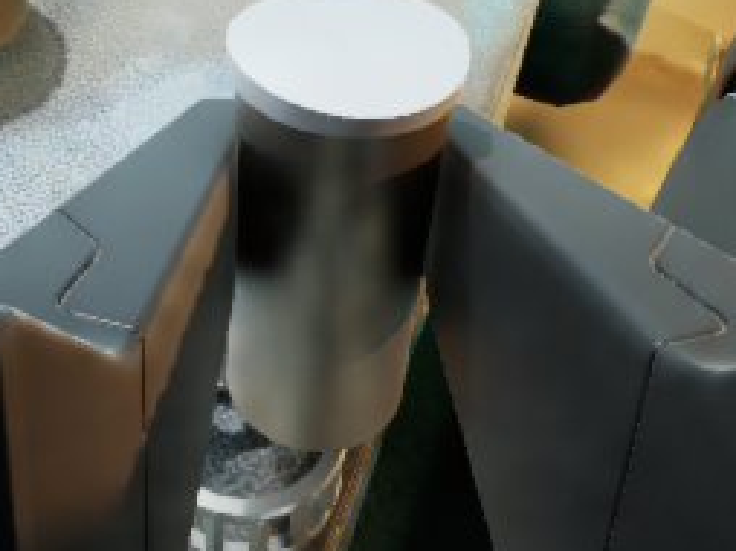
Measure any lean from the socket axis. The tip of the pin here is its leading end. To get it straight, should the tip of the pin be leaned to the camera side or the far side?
Lean it 9° to the far side.
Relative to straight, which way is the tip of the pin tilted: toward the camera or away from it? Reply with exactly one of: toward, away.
toward
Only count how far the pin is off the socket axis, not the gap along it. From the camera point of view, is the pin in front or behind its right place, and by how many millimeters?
Behind, 3.0 mm
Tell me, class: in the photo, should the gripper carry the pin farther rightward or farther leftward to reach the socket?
It should carry it farther leftward.
